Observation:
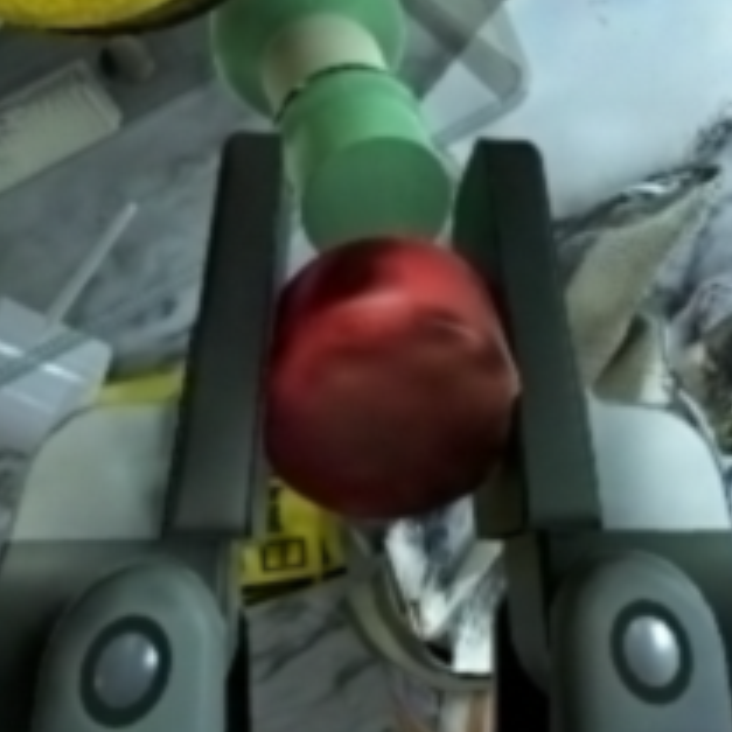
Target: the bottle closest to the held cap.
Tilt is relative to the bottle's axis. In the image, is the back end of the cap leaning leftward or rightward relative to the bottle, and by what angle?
Leftward, 10.1°
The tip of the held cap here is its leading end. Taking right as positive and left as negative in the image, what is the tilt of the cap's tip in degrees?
10.1°
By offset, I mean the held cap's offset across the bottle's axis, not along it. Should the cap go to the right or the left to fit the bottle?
It should go to the right.
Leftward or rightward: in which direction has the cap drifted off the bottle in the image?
Leftward
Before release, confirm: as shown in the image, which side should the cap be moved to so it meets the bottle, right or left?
Right
